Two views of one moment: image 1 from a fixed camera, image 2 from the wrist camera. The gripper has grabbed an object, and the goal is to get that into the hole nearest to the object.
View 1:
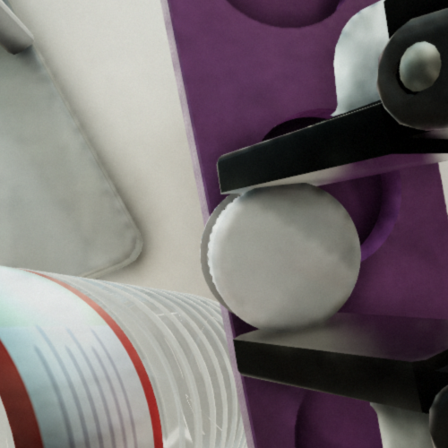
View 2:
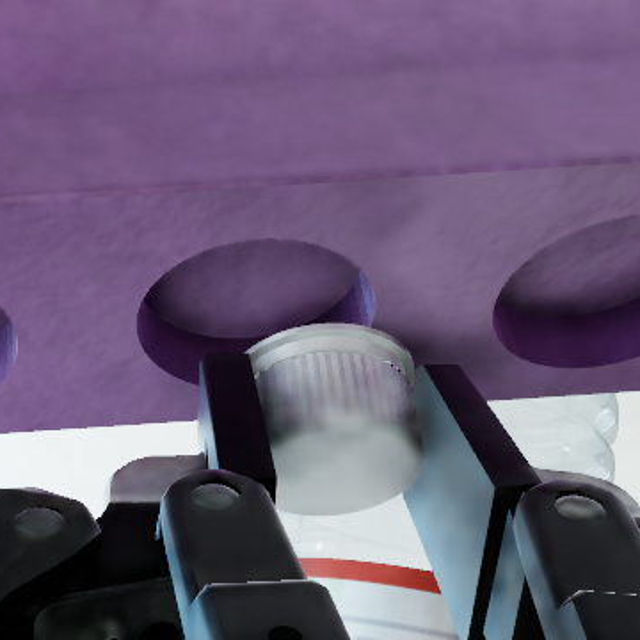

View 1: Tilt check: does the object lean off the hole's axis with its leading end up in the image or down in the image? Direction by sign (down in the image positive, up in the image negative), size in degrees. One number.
+1
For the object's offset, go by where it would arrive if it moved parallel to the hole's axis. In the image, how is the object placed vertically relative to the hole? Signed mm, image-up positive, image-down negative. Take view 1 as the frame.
-12.2 mm
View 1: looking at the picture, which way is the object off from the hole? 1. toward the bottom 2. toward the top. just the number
1
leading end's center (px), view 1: (271, 251)
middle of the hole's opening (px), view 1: (327, 189)
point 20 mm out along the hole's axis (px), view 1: (364, 184)
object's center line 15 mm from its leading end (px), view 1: (288, 256)
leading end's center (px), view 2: (319, 378)
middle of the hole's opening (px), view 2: (255, 320)
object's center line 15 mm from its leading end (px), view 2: (332, 465)
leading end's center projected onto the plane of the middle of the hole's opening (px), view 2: (319, 375)
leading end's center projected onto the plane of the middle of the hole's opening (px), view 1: (271, 251)
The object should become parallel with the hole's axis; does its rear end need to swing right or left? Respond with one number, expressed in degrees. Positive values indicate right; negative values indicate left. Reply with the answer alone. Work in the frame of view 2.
+1
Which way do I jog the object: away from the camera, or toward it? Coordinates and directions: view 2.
toward
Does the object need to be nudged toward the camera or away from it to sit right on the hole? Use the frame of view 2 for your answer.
Toward it
